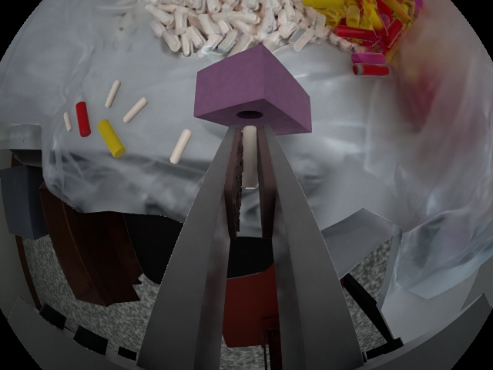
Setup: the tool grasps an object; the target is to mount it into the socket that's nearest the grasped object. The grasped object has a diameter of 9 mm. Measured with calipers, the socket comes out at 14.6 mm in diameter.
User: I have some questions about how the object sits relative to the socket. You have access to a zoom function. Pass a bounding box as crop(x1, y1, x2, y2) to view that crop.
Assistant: crop(200, 90, 310, 200)
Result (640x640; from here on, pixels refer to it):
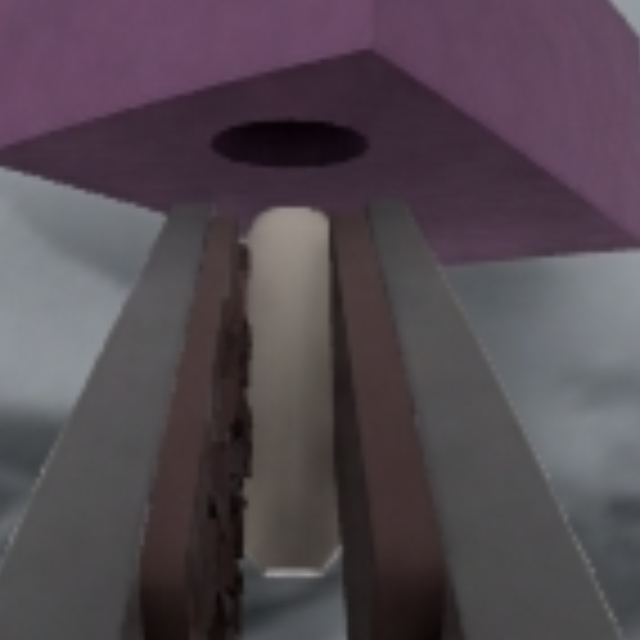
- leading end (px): (292, 218)
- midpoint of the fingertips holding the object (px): (291, 315)
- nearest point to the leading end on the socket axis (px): (289, 217)

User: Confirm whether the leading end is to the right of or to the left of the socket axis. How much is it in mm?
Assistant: 0 mm
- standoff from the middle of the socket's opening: 7 mm
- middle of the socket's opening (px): (289, 145)

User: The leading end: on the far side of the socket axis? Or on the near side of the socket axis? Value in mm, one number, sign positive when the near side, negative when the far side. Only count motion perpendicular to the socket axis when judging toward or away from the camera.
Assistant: 0
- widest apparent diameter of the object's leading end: 85 px
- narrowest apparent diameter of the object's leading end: 36 px
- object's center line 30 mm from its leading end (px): (292, 541)
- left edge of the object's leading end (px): (249, 218)

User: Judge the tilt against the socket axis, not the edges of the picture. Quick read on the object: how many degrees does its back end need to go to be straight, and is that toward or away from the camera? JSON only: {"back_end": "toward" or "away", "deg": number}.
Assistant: {"back_end": "away", "deg": 12}
